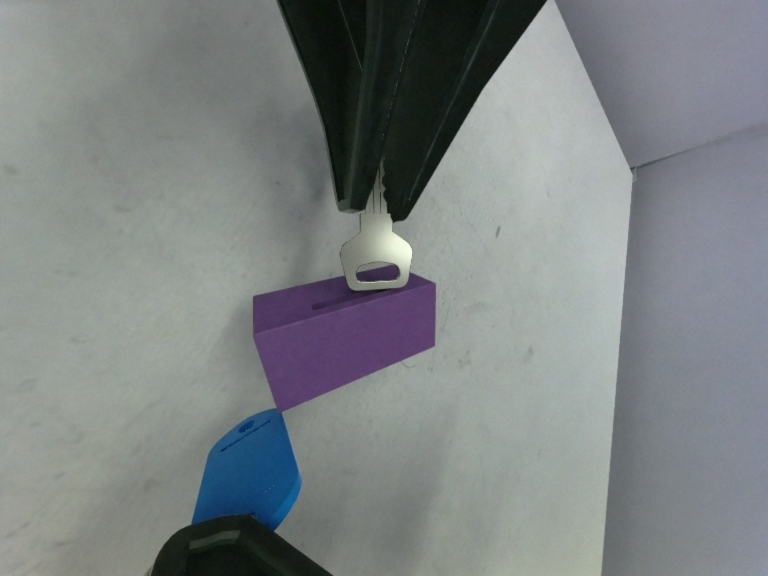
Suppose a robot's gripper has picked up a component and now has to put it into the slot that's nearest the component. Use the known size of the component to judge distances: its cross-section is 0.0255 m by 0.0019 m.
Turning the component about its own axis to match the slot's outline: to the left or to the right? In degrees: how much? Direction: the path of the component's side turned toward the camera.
right, 12°
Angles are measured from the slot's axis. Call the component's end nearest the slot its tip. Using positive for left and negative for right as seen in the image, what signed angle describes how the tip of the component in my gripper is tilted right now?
4°
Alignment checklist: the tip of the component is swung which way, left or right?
left
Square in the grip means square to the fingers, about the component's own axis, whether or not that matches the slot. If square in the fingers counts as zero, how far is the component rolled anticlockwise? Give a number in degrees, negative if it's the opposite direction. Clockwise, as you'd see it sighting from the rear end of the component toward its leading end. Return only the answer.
-15
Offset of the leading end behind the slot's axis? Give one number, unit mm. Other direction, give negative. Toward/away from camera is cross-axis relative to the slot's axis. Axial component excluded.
+1
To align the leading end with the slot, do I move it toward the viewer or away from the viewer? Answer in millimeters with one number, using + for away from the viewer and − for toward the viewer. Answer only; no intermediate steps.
-1
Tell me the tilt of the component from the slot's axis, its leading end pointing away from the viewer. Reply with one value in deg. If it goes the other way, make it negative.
-13
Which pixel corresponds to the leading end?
[378, 289]
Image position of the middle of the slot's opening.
[352, 296]
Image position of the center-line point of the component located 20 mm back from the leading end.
[376, 230]
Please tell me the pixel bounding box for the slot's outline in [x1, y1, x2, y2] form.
[310, 285, 391, 310]
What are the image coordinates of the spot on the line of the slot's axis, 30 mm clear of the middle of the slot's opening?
[340, 204]
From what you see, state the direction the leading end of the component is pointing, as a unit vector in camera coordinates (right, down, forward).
[0.03, 0.99, 0.15]
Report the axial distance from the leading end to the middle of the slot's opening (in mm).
1 mm
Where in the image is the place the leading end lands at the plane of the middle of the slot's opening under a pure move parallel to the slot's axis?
[378, 292]
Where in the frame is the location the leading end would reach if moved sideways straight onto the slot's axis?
[352, 293]
